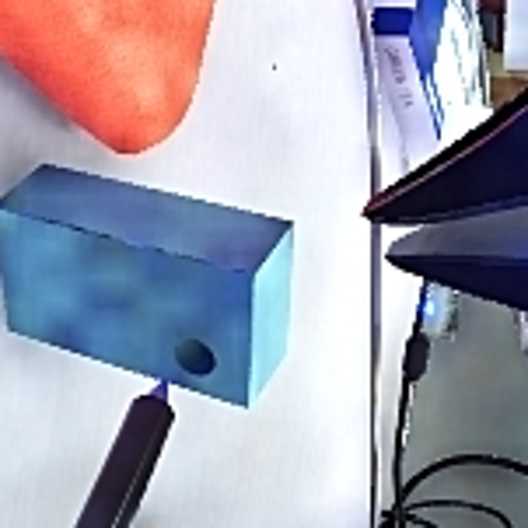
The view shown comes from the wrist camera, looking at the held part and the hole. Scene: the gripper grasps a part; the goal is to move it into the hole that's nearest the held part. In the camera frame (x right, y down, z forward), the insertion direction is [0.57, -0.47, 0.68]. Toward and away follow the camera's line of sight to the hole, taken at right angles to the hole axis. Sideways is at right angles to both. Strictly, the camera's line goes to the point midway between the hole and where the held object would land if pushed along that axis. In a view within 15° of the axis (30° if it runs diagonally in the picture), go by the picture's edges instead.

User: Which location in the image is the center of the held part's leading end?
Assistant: [165, 380]
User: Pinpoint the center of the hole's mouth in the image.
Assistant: [194, 357]
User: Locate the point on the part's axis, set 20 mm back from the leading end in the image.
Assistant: [139, 442]
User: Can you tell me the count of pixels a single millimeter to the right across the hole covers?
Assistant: 4.3
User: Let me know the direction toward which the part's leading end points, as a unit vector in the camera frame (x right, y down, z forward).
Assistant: [0.38, -0.50, 0.78]
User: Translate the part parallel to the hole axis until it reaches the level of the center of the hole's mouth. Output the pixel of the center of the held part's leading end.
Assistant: [195, 342]
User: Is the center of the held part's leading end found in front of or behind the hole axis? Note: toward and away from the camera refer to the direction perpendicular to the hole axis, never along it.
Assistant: In front
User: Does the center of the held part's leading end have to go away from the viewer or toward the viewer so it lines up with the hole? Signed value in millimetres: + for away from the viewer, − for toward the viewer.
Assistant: 4
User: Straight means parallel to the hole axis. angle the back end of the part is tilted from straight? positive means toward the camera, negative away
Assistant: +6°
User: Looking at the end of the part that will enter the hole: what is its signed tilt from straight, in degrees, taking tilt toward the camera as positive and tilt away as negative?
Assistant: -6°
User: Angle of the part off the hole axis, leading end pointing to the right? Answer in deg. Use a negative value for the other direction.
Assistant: -11
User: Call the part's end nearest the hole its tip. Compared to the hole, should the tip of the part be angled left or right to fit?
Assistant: Right.
